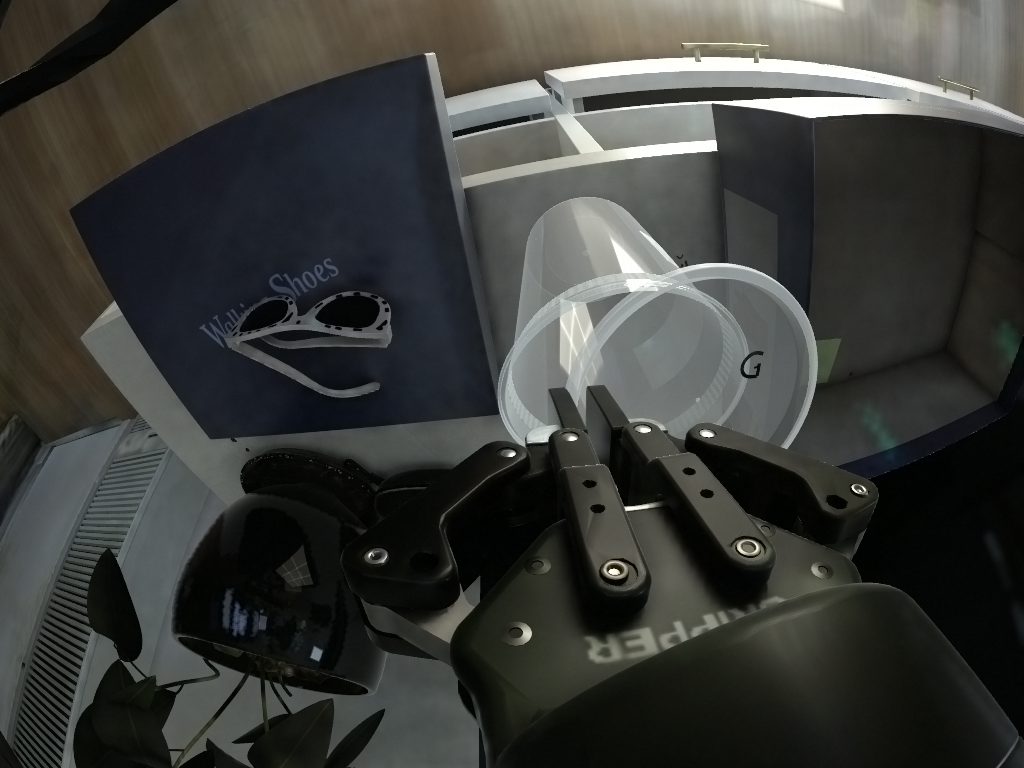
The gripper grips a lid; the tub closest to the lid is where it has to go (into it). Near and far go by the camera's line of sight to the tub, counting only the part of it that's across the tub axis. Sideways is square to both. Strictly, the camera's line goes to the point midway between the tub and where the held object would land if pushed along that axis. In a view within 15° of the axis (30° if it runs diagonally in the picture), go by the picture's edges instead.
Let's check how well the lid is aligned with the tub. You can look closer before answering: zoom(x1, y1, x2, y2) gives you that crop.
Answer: zoom(370, 60, 950, 640)
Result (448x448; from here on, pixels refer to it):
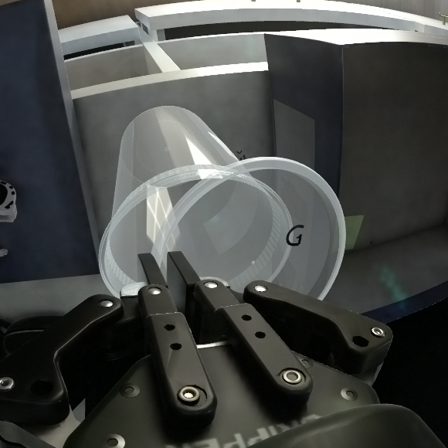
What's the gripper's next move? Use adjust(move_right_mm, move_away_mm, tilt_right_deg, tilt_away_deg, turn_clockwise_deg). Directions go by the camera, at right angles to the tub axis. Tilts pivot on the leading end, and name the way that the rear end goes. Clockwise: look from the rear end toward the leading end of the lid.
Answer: adjust(-28.1, 1.6, -9, 13, 0)
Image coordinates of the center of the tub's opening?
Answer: [199, 259]
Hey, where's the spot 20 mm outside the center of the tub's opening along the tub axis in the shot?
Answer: [206, 285]
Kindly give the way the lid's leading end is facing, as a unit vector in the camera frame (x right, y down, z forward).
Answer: [-0.05, -0.46, 0.89]
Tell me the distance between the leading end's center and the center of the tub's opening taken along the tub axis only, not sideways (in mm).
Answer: 17 mm
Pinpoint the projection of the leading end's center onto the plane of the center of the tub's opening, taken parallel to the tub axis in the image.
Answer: [244, 241]
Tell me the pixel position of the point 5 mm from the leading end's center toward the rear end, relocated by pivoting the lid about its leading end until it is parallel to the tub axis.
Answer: [255, 268]
